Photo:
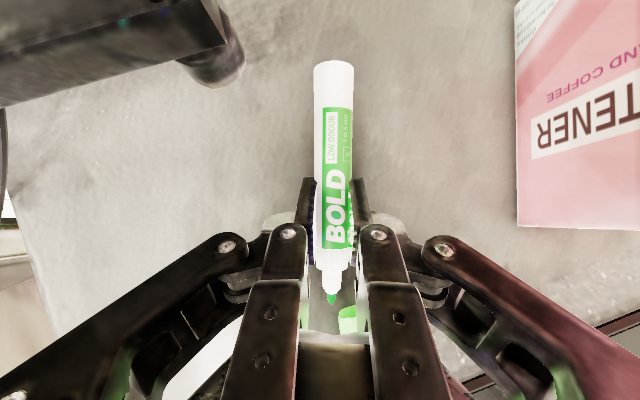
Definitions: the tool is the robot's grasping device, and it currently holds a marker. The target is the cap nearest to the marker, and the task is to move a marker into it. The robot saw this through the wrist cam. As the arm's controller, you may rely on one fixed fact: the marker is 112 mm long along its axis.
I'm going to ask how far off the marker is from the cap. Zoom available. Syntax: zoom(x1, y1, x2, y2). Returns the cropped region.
zoom(290, 230, 420, 360)
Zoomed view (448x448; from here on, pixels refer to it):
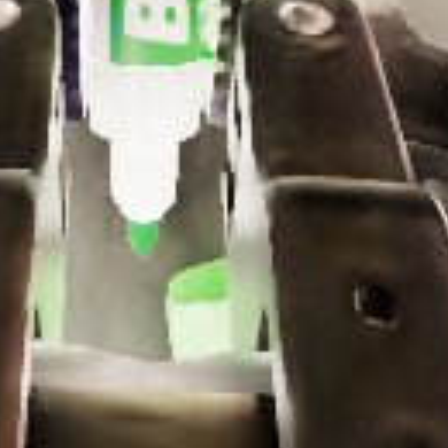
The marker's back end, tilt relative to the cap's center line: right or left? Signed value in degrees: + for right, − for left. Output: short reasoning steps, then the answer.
Leading end at (143, 254)
30 mm back along its center line: (144, 50)
If it were straight, that would be at (99, 49)
The difference has a component of 44.5 px right
At about 6.92 px/mm, that's 44.5 / 6.92 = 6.4 mm
Its back end leans asin(6.4 / 30) = 12° that way, so its leading end points left
Answer: 12
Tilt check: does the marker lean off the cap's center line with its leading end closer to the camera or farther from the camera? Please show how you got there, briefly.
If it were straight, the marker would be seen about 71° from end-on
It's seen about 63° from end-on
Its back end leans 71 - 63 = 8° closer to the camera, so its leading end points farther from the camera
Answer: Farther
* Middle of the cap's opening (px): (214, 280)
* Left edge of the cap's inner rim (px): (168, 290)
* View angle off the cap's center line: 69 degrees
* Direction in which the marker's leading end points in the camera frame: [0.00, 1.00, 0.08]
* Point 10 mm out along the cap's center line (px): (199, 212)
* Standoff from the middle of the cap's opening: 6.9 mm
